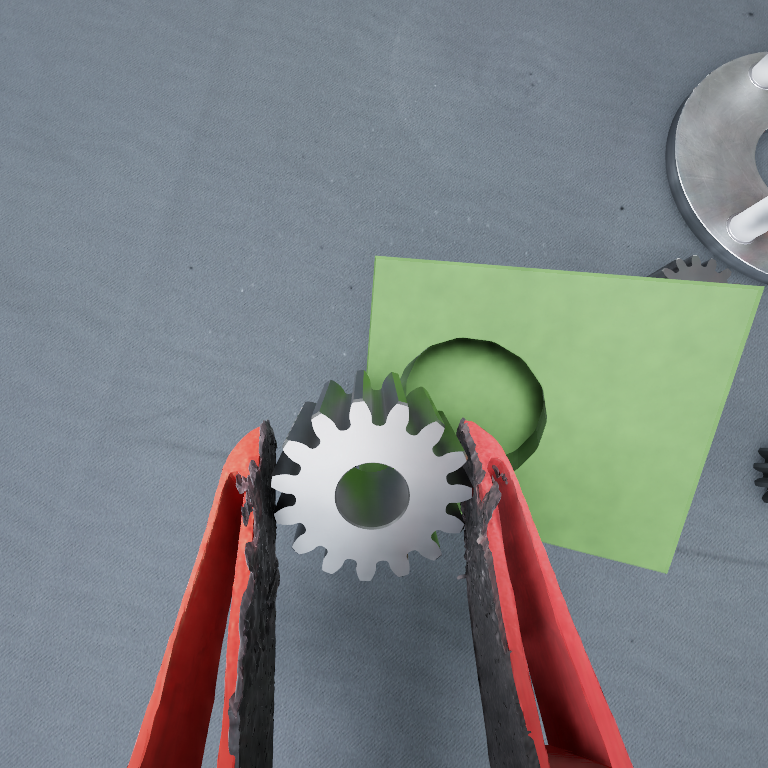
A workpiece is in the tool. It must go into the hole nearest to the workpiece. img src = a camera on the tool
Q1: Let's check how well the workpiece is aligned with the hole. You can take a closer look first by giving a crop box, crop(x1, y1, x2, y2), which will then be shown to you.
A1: crop(160, 100, 580, 520)
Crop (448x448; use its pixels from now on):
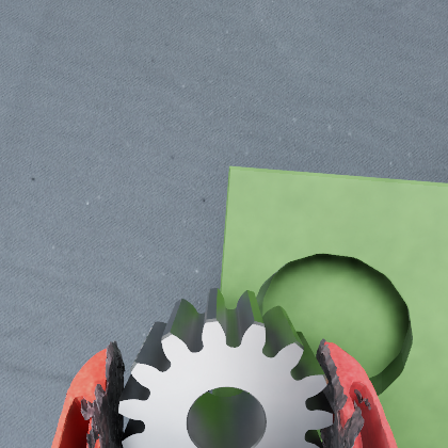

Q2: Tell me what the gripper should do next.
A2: Tilt the workpiece's rear end 19.9 deg to the left, pivoting on its leading end. Shift the workpiece 22.6 mm to the right and 5.7 mm toward the top of the picture. Then guide it straight in.
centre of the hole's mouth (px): x=326, y=333
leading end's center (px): x=225, y=369
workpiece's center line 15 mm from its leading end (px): x=226, y=397
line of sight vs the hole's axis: 19.2 deg
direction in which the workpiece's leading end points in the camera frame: [-0.04, -0.26, 0.96]

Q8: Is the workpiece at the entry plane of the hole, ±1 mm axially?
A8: no
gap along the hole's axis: 18.6 mm
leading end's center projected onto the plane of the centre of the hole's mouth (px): x=246, y=344
